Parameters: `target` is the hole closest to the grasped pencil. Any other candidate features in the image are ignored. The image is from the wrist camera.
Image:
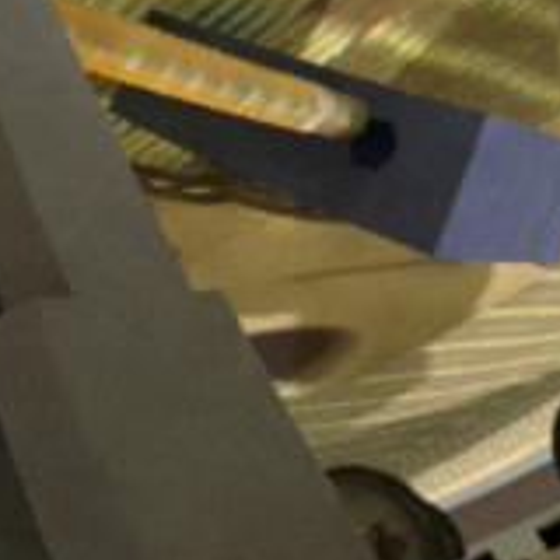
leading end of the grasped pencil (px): (351, 119)
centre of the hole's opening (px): (372, 144)
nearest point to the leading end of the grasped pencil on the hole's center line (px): (363, 141)
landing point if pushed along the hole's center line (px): (360, 122)
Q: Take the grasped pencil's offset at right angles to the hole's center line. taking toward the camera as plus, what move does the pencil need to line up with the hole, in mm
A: +3.5 mm
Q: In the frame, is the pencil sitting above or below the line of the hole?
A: Above
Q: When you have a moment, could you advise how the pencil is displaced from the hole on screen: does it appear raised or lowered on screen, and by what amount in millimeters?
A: Raised, 2.9 mm
